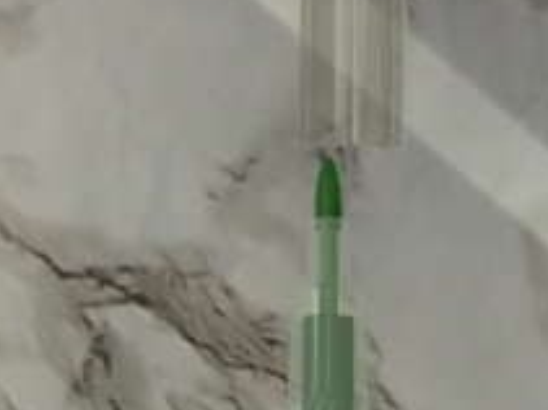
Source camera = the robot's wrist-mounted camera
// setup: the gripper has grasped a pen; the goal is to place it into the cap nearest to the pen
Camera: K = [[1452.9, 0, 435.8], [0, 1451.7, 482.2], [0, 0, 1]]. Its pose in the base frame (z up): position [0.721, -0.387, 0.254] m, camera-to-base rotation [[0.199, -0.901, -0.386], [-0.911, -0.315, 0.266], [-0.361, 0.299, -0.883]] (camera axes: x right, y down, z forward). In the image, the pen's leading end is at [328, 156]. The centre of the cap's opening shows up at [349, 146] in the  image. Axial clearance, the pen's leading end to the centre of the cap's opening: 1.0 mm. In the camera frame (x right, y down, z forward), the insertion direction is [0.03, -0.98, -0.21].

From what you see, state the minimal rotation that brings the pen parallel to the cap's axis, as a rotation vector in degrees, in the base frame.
[2, -9, -5]
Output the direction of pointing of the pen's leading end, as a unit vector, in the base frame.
[0.91, 0.30, -0.27]
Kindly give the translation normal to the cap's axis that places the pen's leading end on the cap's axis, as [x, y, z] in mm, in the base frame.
[1.0, -3.2, 2.3]
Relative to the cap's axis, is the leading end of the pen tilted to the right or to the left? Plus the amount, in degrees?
1° left
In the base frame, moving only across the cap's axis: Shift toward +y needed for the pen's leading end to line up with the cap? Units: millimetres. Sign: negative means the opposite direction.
-3.2
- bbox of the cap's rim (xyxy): [306, 144, 393, 147]
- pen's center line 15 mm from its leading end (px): [328, 307]
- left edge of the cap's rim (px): [305, 144]
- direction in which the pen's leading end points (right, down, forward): [0.00, -1.00, -0.03]
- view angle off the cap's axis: 89°
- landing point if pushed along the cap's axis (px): [328, 146]
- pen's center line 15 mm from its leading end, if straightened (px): [326, 307]
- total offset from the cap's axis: 4.1 mm
